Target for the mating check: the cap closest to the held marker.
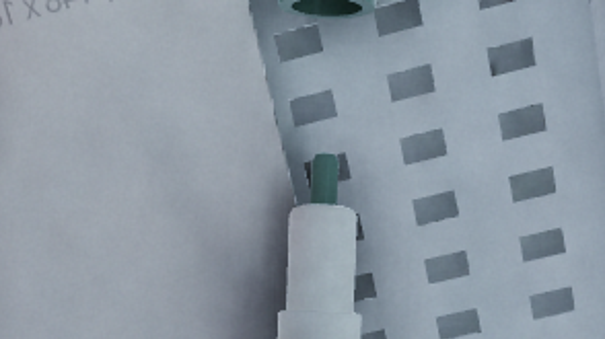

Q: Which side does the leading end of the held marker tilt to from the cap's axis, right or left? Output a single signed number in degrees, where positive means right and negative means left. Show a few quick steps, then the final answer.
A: Leading end at (325, 152)
20 mm back along its center line: (320, 292)
If it were straight, that would be at (321, 292)
The difference has a component of 0.7 px left
At about 6.74 px/mm, that's 0.7 / 6.74 = 0.1 mm
Its tail end leans asin(0.1 / 20) = 0° that way
Answer: 0
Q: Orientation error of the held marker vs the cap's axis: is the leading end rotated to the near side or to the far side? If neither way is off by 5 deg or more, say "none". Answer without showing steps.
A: Far side
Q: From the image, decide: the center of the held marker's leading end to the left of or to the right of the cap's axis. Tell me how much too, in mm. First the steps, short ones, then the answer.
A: Leading end at (325, 152), cap at (326, 7)
Gap along the axis ≈ 20.0 mm
Pushed straight in, it lands at (329, 2)
Its miss has a component of 2.8 px right
Scale that way ≈ 7.1 px/mm
Offset = 2.8 / 7.1 = 0.4 mm
Answer: Right, 0.4 mm
